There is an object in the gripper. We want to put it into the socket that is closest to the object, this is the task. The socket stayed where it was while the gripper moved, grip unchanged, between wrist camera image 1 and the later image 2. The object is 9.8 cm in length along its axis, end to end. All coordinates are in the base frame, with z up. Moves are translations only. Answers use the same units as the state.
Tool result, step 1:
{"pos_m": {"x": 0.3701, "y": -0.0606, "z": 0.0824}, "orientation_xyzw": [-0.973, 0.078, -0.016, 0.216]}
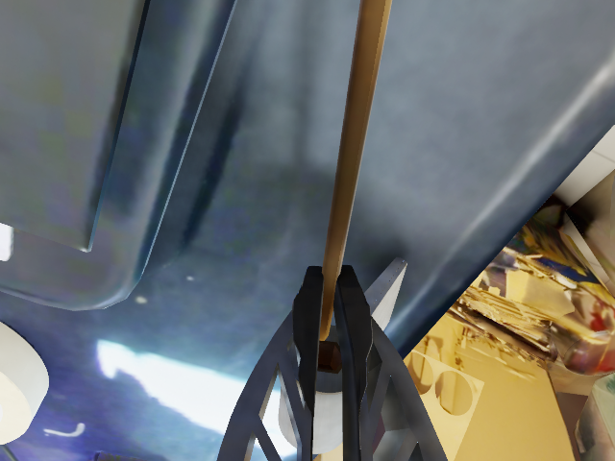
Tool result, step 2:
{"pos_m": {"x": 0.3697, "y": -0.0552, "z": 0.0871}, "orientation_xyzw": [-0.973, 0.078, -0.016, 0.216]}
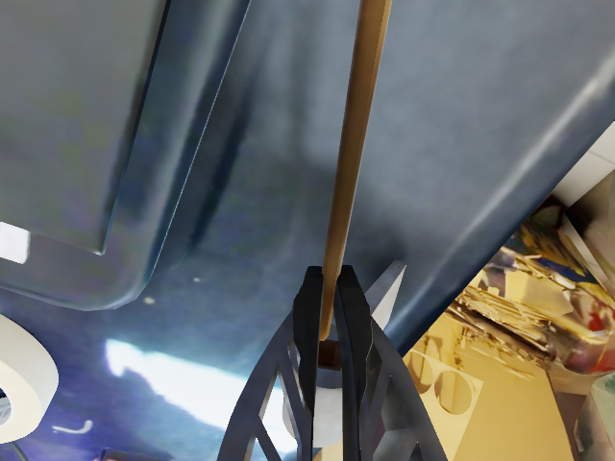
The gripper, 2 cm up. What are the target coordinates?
{"x": 0.3697, "y": -0.0552, "z": 0.1071}
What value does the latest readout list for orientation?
[-0.973, 0.078, -0.016, 0.216]
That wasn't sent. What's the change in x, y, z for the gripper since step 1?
{"x": -0.0004, "y": 0.0054, "z": 0.0047}
